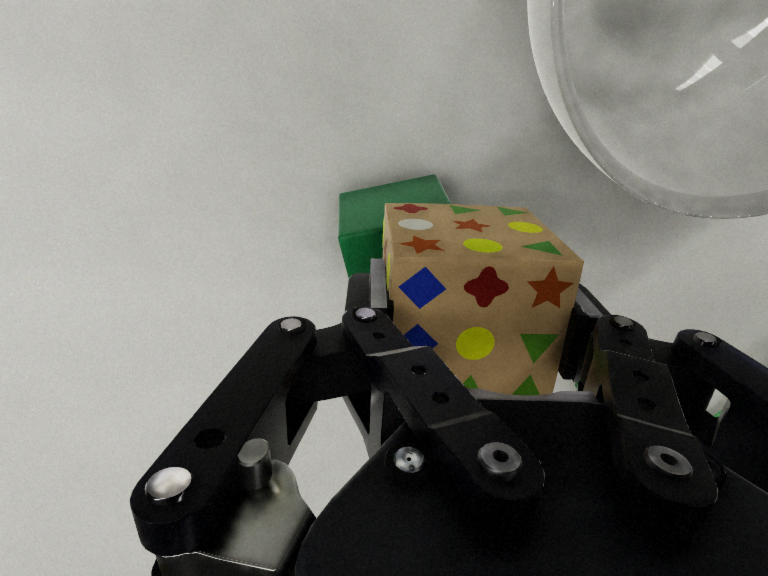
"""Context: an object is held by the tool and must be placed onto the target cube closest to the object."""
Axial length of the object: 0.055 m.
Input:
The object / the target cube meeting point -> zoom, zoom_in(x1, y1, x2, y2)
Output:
zoom_in(220, 110, 580, 470)
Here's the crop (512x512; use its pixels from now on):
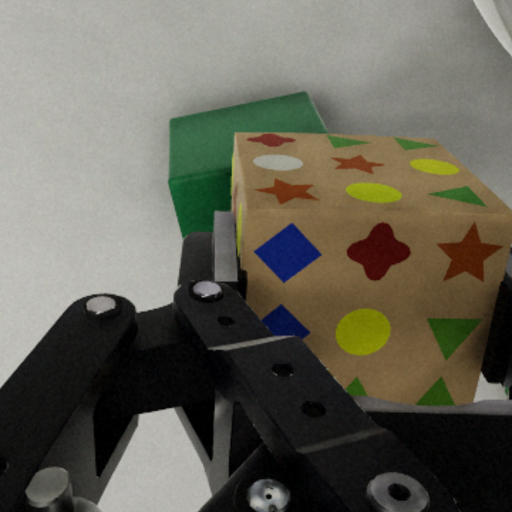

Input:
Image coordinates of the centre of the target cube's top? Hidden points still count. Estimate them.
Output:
(265, 237)

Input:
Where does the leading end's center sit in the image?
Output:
(325, 225)

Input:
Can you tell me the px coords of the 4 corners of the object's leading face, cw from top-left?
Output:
(234, 129), (435, 136), (404, 308), (226, 304)

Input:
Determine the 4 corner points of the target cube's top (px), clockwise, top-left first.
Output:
(166, 181), (338, 146), (353, 286), (202, 316)

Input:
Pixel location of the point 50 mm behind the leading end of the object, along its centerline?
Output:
(360, 318)

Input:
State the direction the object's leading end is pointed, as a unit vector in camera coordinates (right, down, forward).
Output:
[-0.02, -0.44, 0.90]

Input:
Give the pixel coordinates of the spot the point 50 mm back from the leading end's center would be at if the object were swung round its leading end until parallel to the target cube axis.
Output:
(369, 337)

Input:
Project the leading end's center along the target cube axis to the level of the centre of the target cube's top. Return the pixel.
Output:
(319, 208)

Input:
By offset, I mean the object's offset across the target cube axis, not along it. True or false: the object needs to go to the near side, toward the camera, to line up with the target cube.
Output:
False

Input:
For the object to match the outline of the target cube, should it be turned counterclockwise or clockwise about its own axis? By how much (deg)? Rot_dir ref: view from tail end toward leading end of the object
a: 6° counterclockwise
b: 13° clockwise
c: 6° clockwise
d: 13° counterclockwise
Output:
d

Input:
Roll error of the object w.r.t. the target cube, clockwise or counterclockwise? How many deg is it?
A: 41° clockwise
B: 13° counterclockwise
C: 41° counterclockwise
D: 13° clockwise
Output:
D

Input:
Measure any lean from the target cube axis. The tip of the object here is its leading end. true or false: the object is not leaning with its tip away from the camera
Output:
false

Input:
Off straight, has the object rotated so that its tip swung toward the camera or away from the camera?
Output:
Away from the camera
